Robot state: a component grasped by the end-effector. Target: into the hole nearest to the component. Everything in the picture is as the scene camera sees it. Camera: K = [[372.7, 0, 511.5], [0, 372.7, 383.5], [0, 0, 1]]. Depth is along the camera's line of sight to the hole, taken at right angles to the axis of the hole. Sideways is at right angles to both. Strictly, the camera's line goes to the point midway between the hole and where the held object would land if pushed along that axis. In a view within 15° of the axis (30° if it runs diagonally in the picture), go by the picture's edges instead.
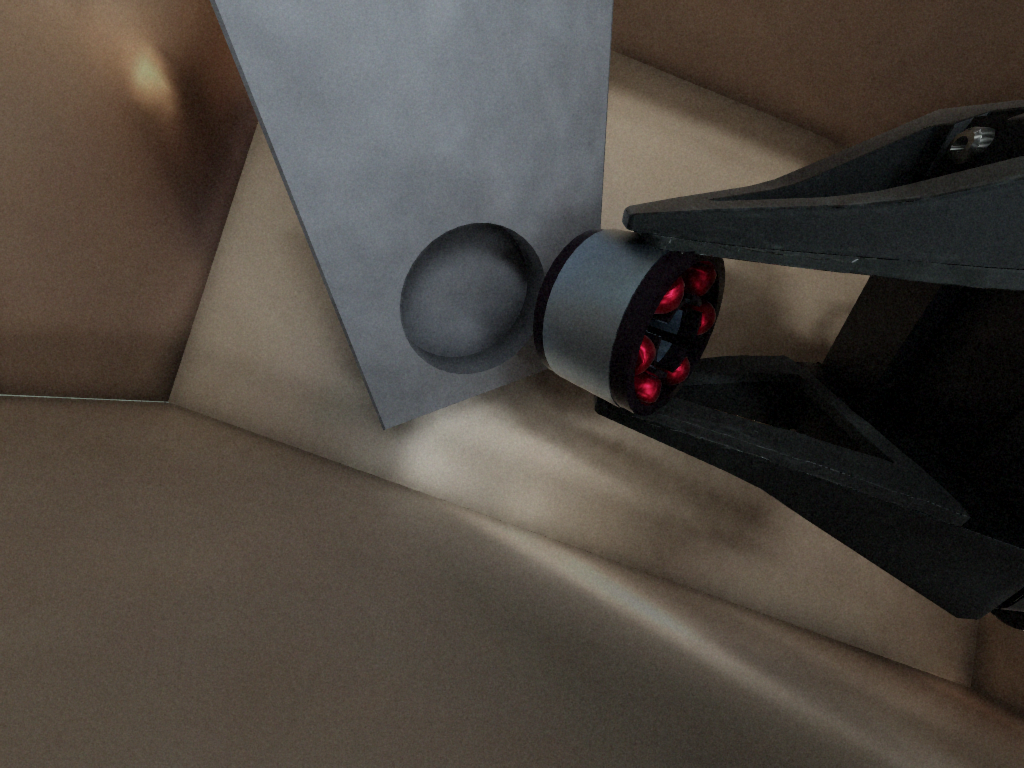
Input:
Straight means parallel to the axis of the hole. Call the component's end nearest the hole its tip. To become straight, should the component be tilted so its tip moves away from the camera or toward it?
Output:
It should be tilted so its tip moves away from the camera.
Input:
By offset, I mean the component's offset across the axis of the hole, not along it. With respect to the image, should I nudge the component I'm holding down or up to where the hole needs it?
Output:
down
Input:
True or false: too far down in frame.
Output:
False
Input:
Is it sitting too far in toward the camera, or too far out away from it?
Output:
Too far out away from it
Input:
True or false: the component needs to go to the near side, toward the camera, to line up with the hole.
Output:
True
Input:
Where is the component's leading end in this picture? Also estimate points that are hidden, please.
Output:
(585, 306)
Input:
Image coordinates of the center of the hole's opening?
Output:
(479, 306)
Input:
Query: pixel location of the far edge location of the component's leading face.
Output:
(612, 333)
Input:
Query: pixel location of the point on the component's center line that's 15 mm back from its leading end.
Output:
(639, 324)
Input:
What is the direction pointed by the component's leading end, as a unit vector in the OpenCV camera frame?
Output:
[-0.66, -0.40, 0.64]
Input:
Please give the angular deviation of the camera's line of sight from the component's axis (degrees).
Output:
55.3
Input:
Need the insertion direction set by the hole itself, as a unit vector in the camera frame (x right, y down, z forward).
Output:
[-0.45, -0.51, 0.73]
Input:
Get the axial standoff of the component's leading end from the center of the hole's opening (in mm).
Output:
16.6
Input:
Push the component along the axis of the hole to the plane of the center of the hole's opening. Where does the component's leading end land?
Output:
(548, 284)
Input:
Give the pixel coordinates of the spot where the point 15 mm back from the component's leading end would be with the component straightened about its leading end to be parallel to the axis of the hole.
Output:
(627, 331)
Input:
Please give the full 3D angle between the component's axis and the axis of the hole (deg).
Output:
14.3
